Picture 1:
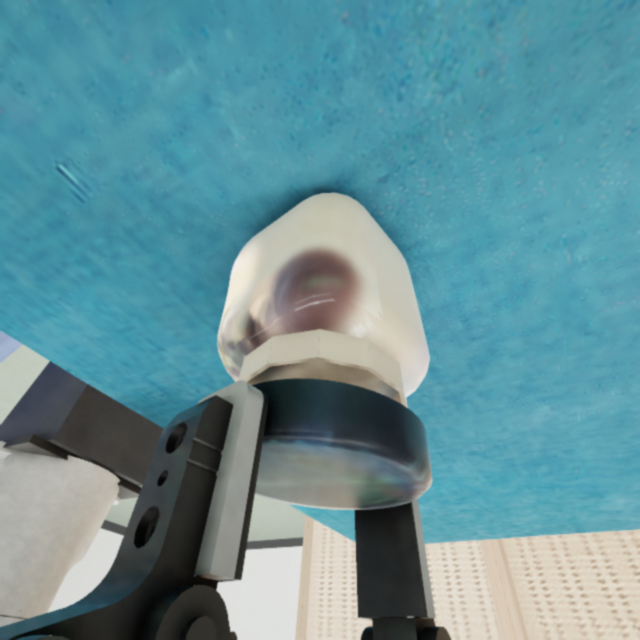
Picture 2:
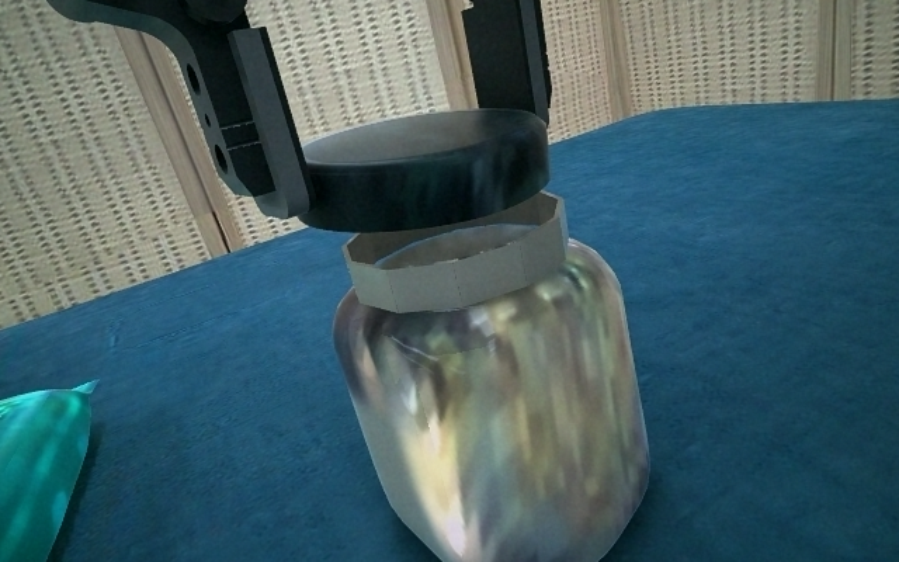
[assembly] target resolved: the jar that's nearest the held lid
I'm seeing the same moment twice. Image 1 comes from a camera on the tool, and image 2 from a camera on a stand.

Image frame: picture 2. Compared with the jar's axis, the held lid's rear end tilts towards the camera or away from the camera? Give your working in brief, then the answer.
If it were straight, the held lid would be seen about 78° from end-on
It's seen about 75° from end-on
Its rear end leans 78 - 75 = 3° towards the camera, so its leading end points away from the camera
=> Towards
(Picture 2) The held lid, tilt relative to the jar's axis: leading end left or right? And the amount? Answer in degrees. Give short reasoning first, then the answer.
Leading end at (422, 188)
10 mm back along its center line: (415, 150)
If it were straight, that would be at (413, 150)
The difference has a component of 2.5 px right
At about 3.88 px/mm, that's 2.5 / 3.88 = 0.6 mm
Its rear end leans asin(0.6 / 10) = 3° that way, so its leading end points left
=> Left, 3°
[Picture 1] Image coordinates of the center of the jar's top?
(320, 412)
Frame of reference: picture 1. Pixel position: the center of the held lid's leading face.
(317, 434)
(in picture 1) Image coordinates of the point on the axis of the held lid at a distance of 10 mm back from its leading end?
(313, 466)
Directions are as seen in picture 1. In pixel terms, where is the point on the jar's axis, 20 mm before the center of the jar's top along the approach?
(316, 469)
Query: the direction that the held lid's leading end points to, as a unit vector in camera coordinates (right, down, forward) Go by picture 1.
[0.11, -0.75, 0.65]
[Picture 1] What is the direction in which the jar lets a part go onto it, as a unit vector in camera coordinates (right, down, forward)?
[0.06, -0.71, 0.71]
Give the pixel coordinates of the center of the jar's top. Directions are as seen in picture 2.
(450, 222)
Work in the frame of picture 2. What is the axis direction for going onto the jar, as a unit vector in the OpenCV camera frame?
[0.22, 0.90, 0.37]
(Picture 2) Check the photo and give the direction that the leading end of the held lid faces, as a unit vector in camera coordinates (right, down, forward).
[0.15, 0.89, 0.42]
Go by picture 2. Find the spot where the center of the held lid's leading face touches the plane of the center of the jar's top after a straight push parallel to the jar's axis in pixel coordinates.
(431, 227)
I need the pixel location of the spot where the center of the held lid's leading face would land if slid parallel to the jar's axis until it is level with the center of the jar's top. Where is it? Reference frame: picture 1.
(319, 404)
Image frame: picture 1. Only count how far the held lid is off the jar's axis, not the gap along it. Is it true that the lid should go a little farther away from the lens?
Yes
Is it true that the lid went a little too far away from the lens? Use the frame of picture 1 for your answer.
No
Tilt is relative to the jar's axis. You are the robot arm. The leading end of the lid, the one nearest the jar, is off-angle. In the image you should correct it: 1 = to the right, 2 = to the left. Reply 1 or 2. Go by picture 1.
2
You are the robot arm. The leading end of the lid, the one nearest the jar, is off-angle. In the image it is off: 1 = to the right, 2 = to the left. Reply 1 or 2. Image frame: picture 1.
1
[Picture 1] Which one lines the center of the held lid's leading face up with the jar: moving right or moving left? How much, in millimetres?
Right, 0.5 mm
